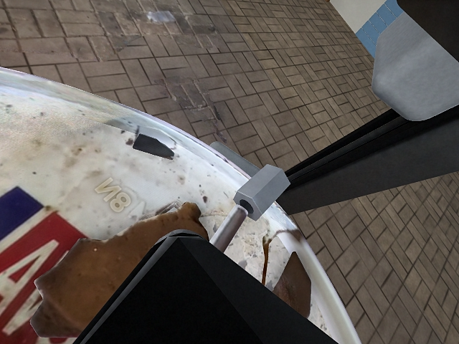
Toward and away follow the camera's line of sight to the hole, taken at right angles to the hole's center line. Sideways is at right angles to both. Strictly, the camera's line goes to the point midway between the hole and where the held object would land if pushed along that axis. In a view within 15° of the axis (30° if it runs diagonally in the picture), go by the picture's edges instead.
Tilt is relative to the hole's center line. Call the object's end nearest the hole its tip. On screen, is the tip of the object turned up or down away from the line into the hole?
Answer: up

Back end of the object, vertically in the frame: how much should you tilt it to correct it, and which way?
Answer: 11°, up

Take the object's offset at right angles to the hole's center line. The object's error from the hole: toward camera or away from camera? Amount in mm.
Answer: Away from camera, 2.7 mm.

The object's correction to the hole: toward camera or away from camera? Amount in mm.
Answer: Toward camera, 2.7 mm.

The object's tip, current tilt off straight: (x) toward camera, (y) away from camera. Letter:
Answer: x

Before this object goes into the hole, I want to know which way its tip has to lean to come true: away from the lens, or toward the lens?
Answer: Away from the lens

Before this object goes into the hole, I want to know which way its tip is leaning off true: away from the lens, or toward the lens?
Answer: Toward the lens
